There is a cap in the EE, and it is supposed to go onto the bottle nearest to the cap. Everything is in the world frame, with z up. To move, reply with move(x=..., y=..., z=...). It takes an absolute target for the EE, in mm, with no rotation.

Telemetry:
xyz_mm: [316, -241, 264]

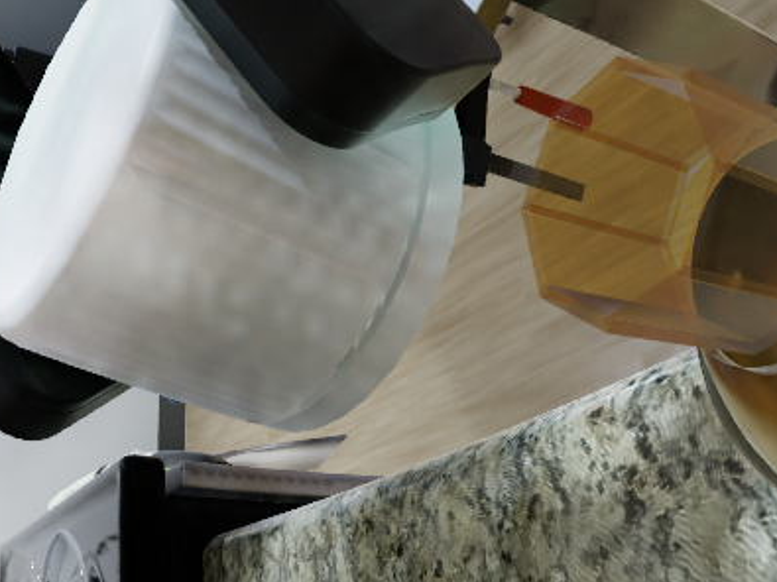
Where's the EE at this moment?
[316, -241, 264]

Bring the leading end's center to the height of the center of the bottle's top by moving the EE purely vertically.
move(x=316, y=-241, z=240)
